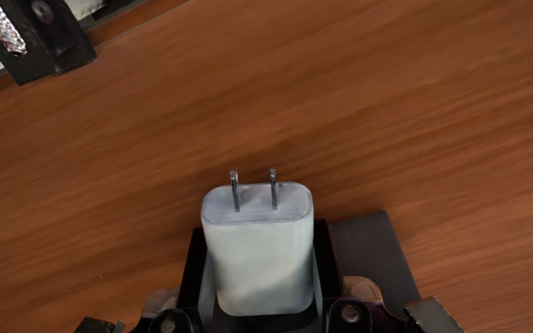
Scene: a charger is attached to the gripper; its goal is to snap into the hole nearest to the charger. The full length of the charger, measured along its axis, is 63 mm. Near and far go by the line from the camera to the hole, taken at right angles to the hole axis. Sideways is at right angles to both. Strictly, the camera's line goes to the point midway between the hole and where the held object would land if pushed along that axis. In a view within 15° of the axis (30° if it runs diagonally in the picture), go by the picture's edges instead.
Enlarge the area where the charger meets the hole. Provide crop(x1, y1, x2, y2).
crop(110, 93, 350, 333)
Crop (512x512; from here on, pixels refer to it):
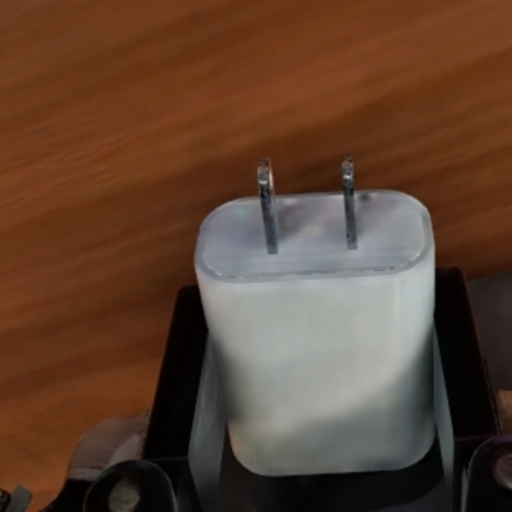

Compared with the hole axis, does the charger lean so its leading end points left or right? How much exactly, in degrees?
14 deg left

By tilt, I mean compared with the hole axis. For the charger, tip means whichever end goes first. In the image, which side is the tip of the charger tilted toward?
Left

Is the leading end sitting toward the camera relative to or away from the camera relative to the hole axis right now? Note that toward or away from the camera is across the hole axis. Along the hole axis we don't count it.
Away

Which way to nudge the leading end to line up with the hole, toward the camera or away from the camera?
Toward
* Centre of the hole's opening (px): (347, 459)
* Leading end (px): (333, 423)
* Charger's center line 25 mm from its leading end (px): (323, 330)
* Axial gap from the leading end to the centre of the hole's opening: 7.7 mm
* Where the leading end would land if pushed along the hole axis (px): (345, 447)
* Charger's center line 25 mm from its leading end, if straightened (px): (287, 336)
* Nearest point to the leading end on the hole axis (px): (334, 435)
